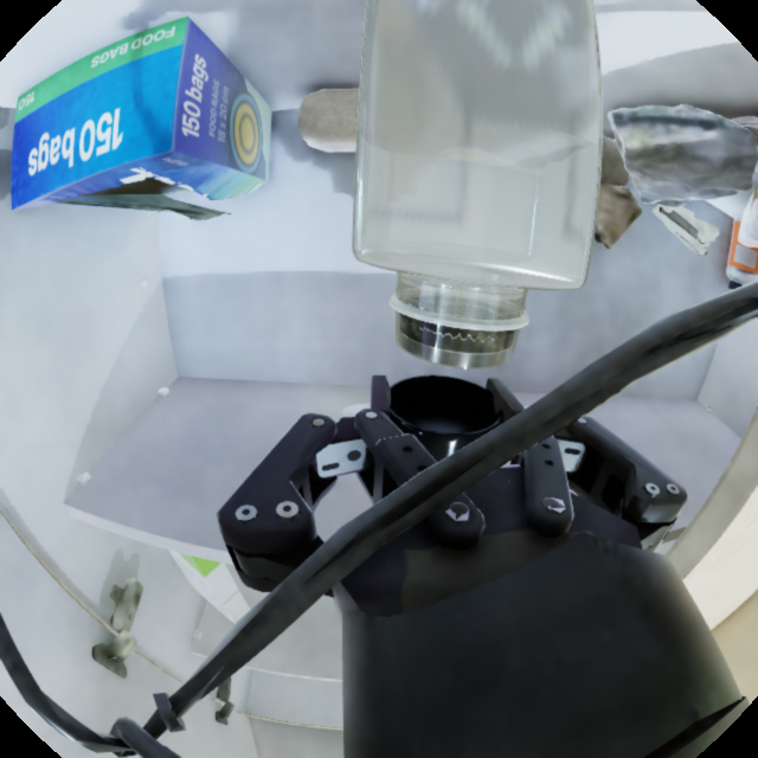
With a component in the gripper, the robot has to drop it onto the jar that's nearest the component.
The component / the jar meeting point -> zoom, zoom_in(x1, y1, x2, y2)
zoom_in(350, 260, 570, 480)
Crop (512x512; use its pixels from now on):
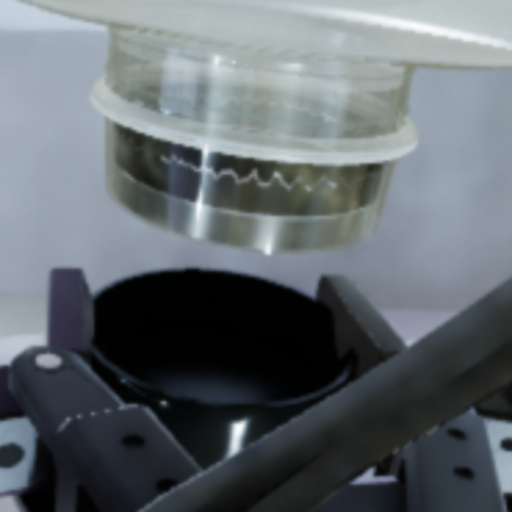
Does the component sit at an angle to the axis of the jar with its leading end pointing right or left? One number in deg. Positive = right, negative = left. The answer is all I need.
-1
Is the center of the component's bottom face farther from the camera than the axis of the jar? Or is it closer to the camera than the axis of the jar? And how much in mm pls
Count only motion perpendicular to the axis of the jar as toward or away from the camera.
farther, 0.5 mm
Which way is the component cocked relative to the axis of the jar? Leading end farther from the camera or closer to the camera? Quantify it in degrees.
farther, 1°
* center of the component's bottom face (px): [219, 327]
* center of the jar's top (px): [243, 195]
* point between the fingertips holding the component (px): [199, 311]
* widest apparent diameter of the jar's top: 276 px
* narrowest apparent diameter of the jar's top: 95 px
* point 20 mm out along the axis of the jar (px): [228, 295]
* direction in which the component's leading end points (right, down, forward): [0.03, -0.90, -0.43]
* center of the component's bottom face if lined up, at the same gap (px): [222, 328]
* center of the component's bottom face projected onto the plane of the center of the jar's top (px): [239, 193]
